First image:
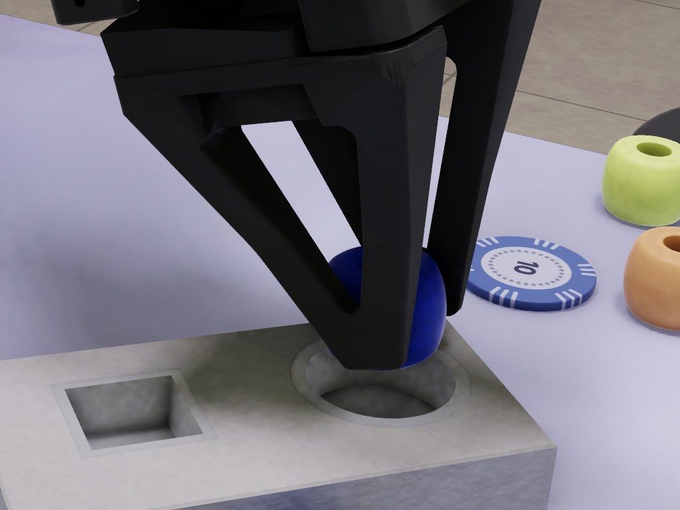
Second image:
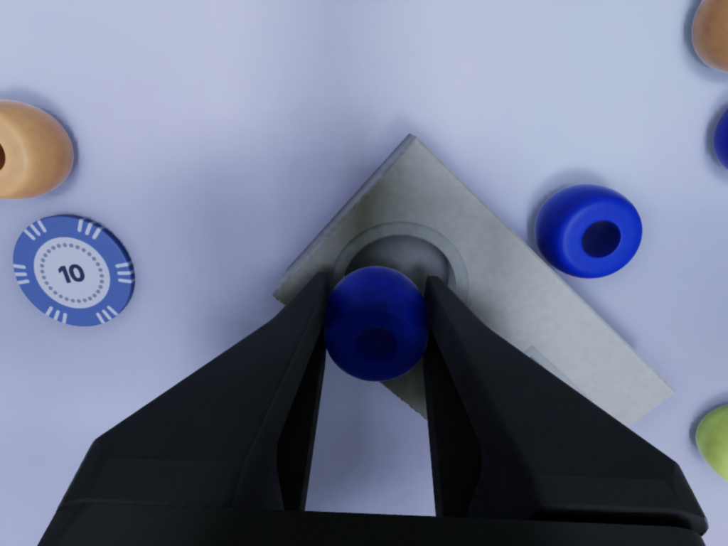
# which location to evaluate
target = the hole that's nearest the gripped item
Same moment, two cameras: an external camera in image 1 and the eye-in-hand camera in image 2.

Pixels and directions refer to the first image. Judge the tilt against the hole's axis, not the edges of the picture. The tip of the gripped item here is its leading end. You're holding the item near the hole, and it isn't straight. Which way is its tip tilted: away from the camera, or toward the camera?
toward
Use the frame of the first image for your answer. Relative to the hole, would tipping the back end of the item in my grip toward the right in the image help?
Yes
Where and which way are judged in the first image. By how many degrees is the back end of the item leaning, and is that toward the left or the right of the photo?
7.5°, toward the left.
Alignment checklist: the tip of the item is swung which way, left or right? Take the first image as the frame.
right
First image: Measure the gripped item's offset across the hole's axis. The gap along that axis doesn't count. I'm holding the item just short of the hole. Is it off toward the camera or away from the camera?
It's off away from the camera.
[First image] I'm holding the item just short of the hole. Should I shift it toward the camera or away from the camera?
I should shift it toward the camera.
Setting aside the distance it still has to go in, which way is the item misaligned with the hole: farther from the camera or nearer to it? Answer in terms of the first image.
Farther
